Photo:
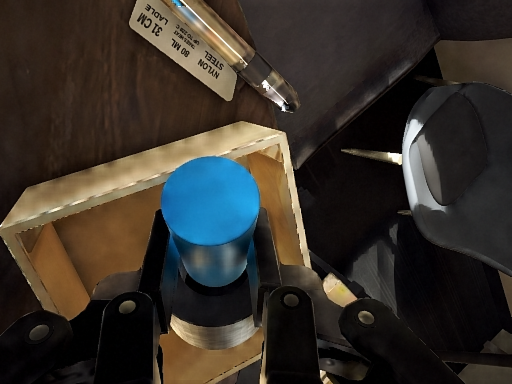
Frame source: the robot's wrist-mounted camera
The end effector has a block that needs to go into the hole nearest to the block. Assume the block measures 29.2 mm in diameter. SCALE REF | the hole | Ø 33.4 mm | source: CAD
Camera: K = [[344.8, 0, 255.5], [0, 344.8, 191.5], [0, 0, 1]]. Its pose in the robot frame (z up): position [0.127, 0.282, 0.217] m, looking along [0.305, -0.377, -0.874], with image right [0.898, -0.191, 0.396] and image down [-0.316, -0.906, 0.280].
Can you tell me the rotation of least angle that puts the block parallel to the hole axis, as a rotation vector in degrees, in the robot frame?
[-10, 2, -3]
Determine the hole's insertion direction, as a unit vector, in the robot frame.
[0.00, -0.83, -0.56]
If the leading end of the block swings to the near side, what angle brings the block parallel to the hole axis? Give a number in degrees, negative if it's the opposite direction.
10
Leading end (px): (215, 254)
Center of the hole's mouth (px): (215, 260)
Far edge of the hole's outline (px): (213, 229)
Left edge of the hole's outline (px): (178, 264)
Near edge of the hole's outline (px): (217, 296)
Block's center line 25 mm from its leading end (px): (214, 236)
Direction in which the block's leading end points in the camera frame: [-0.08, 0.44, 0.89]
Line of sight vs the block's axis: 16°
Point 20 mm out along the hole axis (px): (213, 239)
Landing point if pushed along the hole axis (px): (216, 260)
